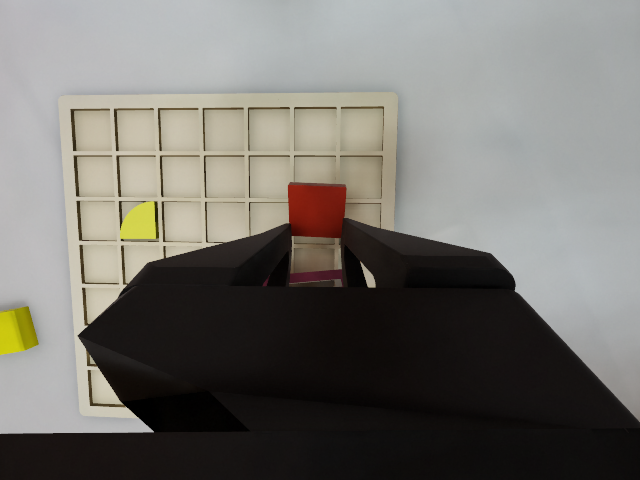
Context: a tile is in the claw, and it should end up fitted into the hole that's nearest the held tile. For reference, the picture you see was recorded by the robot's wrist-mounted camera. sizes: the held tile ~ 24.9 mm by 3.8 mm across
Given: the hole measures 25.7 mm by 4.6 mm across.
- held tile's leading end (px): (316, 235)
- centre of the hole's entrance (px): (308, 285)
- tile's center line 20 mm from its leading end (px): (317, 195)
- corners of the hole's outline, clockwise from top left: (281, 284), (334, 280), (335, 286), (281, 291)
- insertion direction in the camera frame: [0.03, 0.85, 0.52]
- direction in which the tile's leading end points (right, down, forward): [-0.02, 0.86, 0.51]
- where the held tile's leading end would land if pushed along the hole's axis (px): (318, 270)
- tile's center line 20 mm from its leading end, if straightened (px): (314, 195)

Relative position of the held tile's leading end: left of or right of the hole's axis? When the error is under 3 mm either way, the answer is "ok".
right

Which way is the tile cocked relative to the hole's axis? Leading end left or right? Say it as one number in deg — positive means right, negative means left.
-3

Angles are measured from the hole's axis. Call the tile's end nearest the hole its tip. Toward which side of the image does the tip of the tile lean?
Left

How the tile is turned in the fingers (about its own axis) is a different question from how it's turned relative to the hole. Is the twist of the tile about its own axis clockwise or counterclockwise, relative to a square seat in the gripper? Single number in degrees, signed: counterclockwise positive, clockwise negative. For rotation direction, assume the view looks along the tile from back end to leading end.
-4

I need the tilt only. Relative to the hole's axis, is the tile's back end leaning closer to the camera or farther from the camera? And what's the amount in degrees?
0 degrees

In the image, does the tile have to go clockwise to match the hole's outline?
No.

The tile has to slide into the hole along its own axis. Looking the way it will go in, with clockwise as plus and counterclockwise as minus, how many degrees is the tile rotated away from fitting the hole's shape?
+9°

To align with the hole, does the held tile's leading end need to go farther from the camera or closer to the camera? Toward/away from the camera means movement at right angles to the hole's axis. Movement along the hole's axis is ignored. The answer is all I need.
closer

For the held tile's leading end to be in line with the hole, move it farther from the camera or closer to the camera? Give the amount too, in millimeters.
closer, 11 mm
